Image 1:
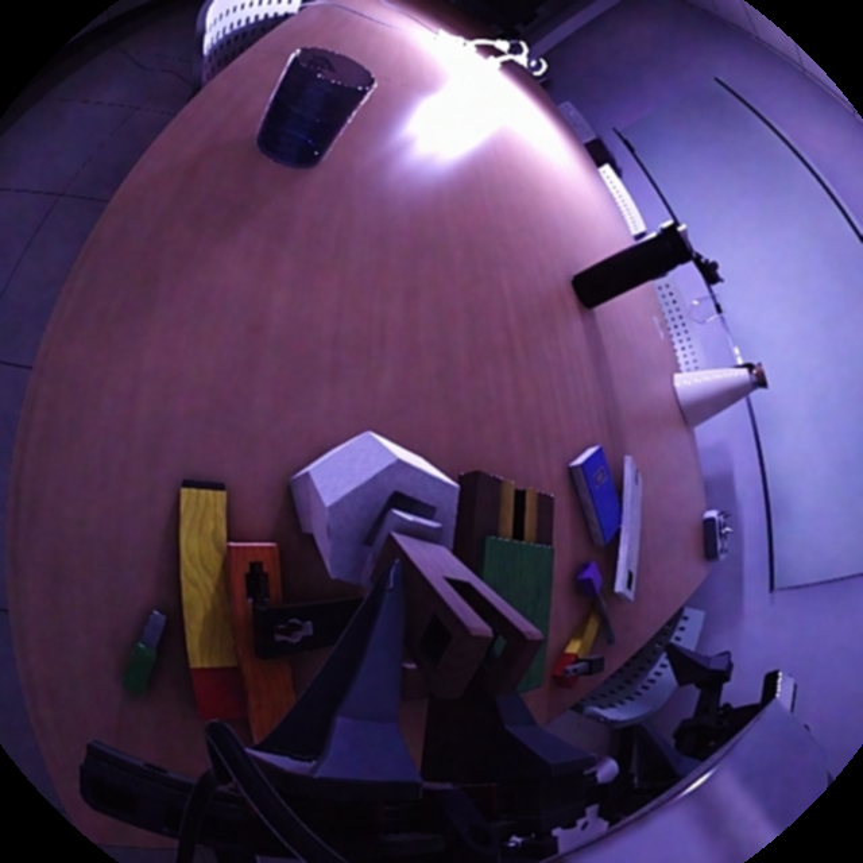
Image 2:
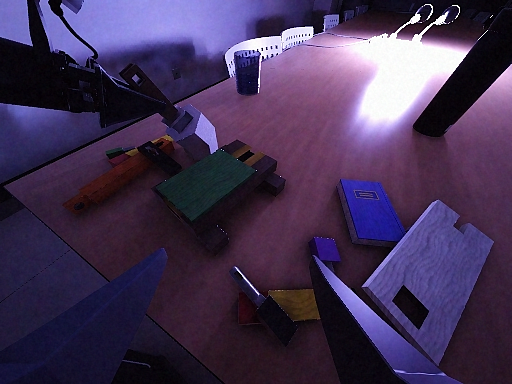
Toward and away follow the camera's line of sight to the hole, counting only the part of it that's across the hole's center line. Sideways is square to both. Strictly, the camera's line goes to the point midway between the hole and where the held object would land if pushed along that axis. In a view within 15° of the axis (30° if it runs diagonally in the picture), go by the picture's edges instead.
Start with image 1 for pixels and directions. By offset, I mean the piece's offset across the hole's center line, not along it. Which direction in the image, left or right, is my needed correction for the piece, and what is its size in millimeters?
Right, 4.3 mm
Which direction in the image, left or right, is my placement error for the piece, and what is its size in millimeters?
Left, 4.3 mm
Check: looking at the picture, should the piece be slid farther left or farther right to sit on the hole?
Farther right
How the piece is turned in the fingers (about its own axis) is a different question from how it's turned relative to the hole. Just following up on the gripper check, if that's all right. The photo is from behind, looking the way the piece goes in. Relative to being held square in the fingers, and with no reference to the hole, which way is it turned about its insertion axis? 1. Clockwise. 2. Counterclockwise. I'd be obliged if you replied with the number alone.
2
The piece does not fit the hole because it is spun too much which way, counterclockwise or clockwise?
counterclockwise
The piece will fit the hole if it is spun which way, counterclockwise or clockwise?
clockwise
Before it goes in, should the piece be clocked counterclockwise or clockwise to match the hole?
clockwise
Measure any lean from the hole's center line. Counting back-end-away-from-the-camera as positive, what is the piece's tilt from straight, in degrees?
-13 degrees
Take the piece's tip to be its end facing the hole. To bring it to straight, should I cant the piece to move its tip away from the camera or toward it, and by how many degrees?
Tip toward the camera, 13°
